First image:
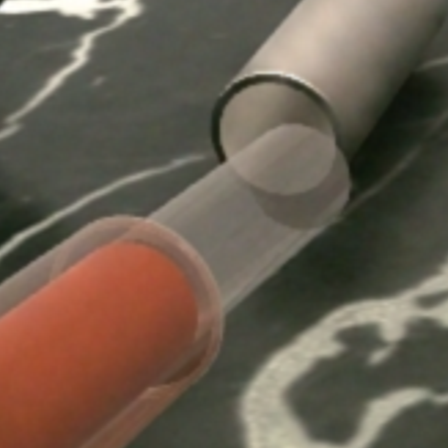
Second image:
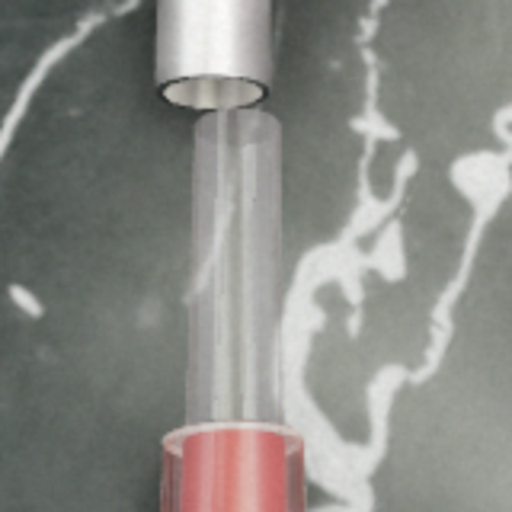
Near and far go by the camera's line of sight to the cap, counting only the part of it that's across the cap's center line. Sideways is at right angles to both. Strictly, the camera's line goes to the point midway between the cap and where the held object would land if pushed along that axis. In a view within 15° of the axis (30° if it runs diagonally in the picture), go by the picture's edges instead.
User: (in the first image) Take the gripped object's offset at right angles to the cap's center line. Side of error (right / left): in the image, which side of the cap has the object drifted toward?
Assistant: Right
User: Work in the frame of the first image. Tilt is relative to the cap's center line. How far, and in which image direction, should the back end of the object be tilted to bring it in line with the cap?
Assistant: 7° to the right
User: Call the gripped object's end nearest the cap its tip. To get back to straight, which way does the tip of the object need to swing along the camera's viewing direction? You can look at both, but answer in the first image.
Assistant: Toward the camera
